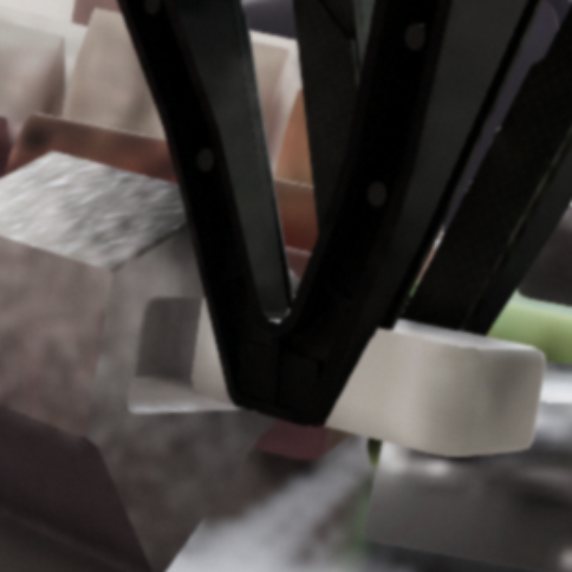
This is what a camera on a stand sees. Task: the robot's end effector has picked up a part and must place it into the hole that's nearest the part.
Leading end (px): [237, 340]
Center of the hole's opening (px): [200, 355]
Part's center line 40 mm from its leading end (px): [491, 399]
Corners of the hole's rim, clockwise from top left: [146, 295], [269, 301], [249, 409], [124, 414]
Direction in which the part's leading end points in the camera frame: [-0.83, -0.18, 0.53]
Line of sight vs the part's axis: 50°
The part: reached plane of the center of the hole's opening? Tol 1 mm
No
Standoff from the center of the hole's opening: 5.8 mm
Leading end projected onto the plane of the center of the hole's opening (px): [206, 329]
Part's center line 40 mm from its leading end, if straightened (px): [483, 421]
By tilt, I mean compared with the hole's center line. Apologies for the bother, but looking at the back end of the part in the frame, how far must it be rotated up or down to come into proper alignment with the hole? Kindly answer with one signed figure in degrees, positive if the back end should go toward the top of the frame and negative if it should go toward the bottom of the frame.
-4°
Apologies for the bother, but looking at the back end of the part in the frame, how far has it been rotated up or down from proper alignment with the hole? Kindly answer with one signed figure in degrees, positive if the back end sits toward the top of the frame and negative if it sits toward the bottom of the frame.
+4°
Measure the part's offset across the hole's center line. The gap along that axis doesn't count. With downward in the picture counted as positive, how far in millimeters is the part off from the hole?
-3.5 mm
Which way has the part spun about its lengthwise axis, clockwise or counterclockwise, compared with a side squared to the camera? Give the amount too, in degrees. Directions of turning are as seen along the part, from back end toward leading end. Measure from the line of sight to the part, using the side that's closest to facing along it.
Counterclockwise, 8°
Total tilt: 4°
